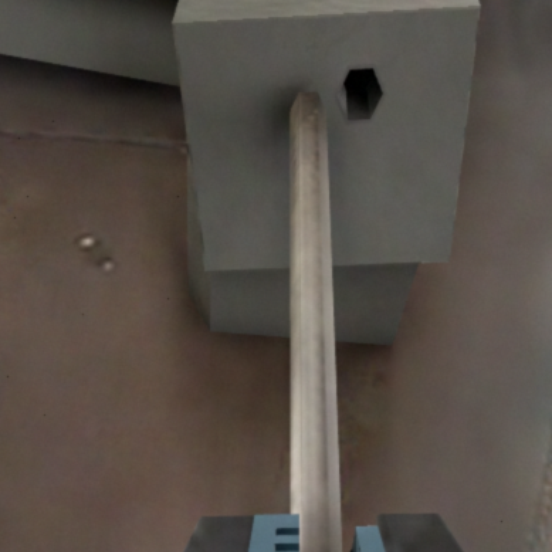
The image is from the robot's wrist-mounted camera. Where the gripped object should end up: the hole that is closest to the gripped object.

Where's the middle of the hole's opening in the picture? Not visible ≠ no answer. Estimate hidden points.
(360, 94)

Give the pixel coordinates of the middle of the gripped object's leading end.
(308, 110)

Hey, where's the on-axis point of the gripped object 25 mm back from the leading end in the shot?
(310, 212)

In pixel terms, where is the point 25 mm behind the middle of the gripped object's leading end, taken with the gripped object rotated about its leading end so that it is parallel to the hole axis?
(308, 182)

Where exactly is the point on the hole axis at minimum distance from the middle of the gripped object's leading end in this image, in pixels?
(361, 104)

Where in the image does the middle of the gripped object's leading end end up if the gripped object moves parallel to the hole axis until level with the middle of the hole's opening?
(307, 100)

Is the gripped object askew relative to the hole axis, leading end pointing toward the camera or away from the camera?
toward

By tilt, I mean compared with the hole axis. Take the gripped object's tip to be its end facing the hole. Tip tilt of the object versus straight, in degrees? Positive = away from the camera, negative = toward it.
-9°

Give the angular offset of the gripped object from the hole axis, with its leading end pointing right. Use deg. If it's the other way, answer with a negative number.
1
